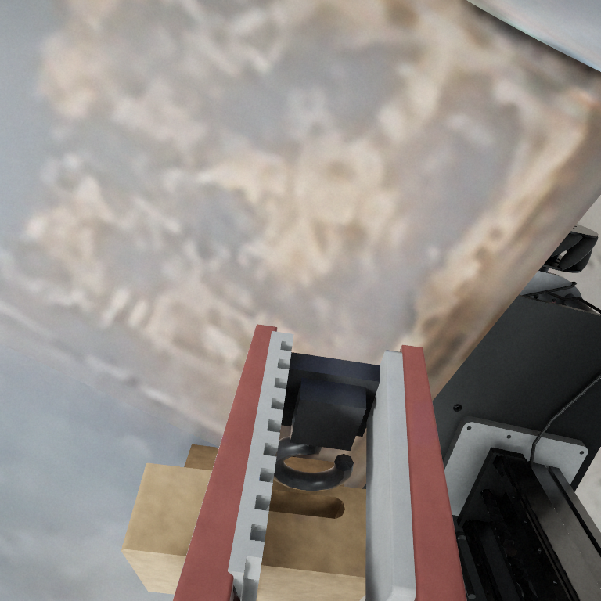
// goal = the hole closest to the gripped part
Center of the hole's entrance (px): [301, 503]
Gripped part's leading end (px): [302, 485]
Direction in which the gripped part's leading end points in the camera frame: [-0.14, 0.73, 0.67]
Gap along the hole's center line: 2.3 mm
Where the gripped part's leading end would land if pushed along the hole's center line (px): [301, 489]
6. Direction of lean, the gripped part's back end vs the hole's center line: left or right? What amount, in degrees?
Right, 1 degree
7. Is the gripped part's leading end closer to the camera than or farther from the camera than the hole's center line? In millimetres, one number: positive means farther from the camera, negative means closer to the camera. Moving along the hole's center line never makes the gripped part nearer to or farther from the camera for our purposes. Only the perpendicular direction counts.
3.3
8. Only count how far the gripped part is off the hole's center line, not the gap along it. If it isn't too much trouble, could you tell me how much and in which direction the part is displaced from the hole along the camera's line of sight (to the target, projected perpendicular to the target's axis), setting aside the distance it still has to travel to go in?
3.3 mm away from the camera
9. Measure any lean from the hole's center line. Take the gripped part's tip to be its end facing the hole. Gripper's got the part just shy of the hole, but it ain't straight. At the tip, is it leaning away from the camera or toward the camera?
Toward
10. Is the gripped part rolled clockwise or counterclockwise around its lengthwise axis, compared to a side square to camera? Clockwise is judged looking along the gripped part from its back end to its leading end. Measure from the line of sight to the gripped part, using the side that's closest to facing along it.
Counterclockwise
